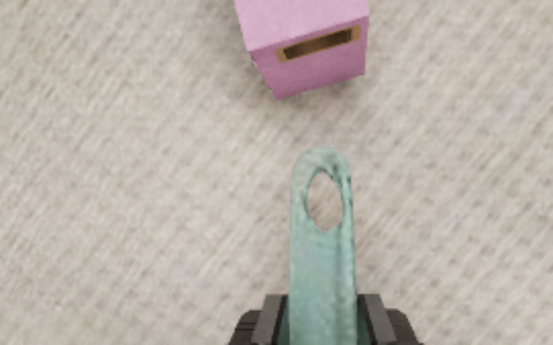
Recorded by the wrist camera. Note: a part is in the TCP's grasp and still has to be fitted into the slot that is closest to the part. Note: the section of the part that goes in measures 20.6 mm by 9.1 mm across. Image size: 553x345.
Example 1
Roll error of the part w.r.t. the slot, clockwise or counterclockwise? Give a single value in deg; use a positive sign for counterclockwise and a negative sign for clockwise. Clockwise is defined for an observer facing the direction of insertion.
-4

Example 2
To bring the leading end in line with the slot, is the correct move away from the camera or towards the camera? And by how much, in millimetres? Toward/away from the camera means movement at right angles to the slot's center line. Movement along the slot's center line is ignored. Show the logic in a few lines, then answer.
Leading end at (321, 148), slot at (318, 44)
Gap along the axis ≈ 30.6 mm
Pushed straight in, it lands at (296, 53)
Its miss has a component of 2.1 px away from the camera
Scale that way ≈ 1.22 px/mm
Offset = 2.1 / 1.22 = 1.7 mm
Final answer: 1.7 mm towards

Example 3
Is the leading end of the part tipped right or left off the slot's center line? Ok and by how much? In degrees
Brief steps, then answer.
Leading end at (321, 148)
50 mm back along its center line: (323, 305)
If it were straight, that would be at (361, 300)
The difference has a component of 37.8 px left
At about 3.12 px/mm, that's 37.8 / 3.12 = 12.1 mm
Its back end leans asin(12.1 / 50) = 14° that way, so its leading end points right
Final answer: 14° right

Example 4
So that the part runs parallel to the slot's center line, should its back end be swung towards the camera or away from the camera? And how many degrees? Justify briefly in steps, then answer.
If it were straight, the part would be seen about 80° from end-on
It's seen about 79° from end-on
Its back end leans 80 - 79 = 1° towards the camera, so its leading end points away from the camera
Final answer: 1° away

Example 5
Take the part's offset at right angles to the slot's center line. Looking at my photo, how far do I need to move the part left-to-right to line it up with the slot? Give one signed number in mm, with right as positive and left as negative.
+7.1 mm

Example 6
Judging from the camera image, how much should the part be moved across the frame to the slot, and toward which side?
7.1 mm toward the right

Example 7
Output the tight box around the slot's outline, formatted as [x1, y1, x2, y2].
[282, 27, 351, 60]

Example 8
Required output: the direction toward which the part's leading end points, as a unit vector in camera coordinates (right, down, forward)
[-0.01, -1.00, -0.04]
